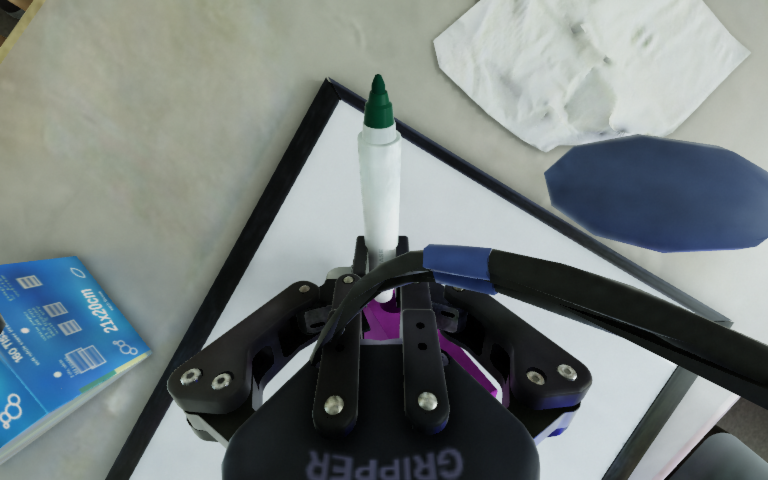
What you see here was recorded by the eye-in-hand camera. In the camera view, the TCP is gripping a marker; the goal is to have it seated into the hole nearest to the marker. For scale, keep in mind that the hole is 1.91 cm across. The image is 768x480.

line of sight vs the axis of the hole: 48 degrees
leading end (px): (382, 294)
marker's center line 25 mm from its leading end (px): (382, 271)
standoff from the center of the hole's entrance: 3 mm
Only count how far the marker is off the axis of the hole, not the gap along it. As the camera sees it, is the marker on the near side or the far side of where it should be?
the far side
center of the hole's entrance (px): (393, 302)
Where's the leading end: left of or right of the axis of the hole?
left
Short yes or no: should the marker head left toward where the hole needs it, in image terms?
No
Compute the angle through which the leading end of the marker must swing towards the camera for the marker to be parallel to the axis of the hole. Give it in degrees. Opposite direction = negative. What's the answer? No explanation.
+16
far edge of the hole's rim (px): (393, 293)
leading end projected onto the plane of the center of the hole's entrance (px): (382, 298)
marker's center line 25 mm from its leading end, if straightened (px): (382, 263)
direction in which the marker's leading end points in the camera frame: [0.01, 0.69, 0.72]
